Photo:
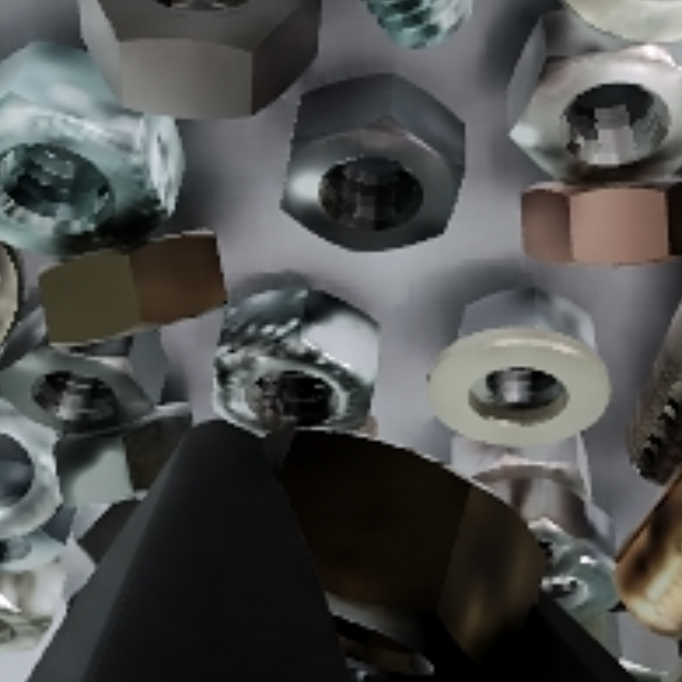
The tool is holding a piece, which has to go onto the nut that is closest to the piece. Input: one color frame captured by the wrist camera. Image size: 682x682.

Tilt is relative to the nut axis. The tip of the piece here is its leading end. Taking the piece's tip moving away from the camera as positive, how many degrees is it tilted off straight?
-12°
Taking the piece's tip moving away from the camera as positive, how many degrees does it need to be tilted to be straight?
12°
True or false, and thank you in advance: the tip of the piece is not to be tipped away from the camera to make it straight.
False
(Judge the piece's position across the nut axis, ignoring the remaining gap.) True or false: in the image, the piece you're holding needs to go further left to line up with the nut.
True
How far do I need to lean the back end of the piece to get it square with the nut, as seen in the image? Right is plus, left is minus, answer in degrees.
16°
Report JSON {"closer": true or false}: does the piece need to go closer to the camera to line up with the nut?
{"closer": false}
